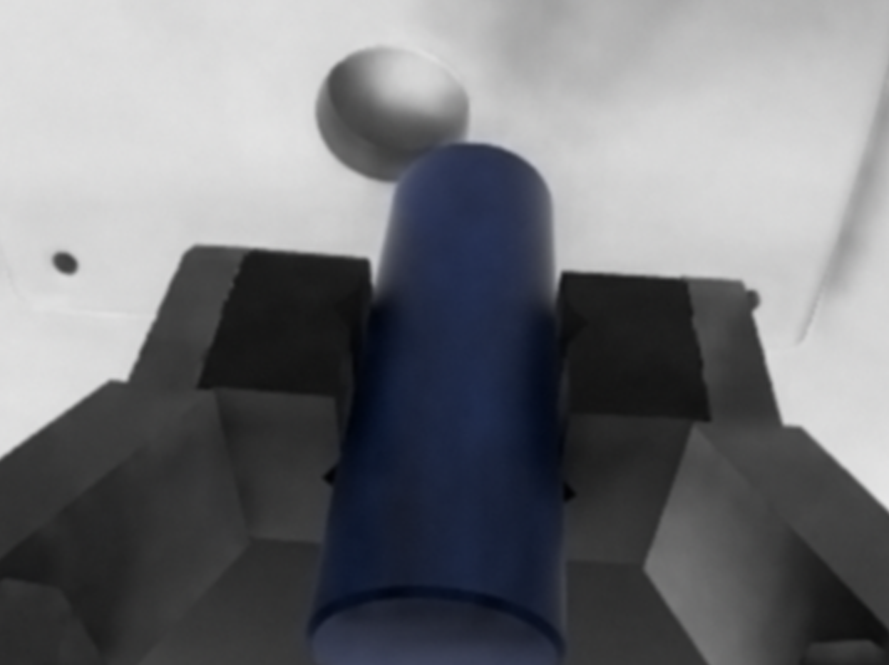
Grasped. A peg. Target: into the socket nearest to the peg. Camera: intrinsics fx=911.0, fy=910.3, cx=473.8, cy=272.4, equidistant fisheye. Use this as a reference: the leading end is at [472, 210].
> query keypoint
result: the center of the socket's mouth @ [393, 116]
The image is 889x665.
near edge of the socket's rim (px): [401, 46]
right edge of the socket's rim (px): [470, 128]
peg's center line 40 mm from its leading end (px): [443, 545]
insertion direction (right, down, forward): [0.04, -0.62, 0.78]
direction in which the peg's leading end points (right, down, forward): [0.05, -0.62, 0.78]
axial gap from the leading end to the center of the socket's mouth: 13 mm
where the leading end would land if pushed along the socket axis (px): [476, 145]
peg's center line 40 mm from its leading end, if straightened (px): [450, 546]
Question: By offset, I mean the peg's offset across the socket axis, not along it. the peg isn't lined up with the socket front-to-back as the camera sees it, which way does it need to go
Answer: forward, toward the camera
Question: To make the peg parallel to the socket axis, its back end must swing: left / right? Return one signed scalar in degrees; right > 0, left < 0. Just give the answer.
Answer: 0.6
